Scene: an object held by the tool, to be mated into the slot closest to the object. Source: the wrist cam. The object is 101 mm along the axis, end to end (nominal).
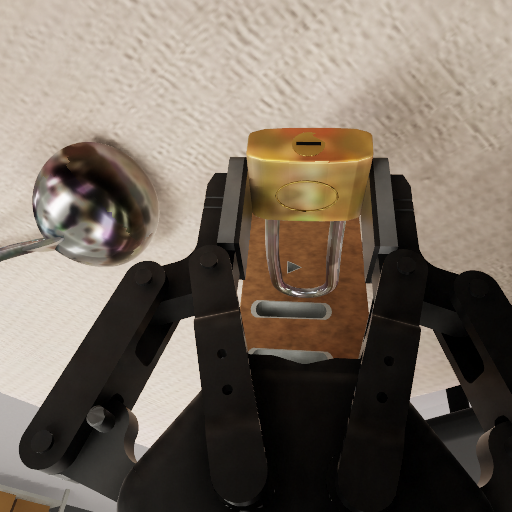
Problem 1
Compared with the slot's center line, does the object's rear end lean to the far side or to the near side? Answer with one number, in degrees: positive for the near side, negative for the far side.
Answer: 9
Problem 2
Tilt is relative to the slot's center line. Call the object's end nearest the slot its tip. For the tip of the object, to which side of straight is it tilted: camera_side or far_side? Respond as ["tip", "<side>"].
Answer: ["tip", "far_side"]
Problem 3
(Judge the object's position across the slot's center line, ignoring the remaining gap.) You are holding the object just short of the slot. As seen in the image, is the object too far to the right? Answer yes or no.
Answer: Yes
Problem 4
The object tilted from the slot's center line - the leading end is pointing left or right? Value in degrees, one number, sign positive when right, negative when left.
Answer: 0
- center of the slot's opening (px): [290, 309]
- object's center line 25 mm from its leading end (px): [305, 269]
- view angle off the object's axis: 28°
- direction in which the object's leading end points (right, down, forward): [0.07, 0.54, 0.84]
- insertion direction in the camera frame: [0.05, 0.66, 0.75]
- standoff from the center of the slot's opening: 1.23 cm
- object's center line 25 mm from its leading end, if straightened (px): [305, 262]
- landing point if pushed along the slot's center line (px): [303, 310]
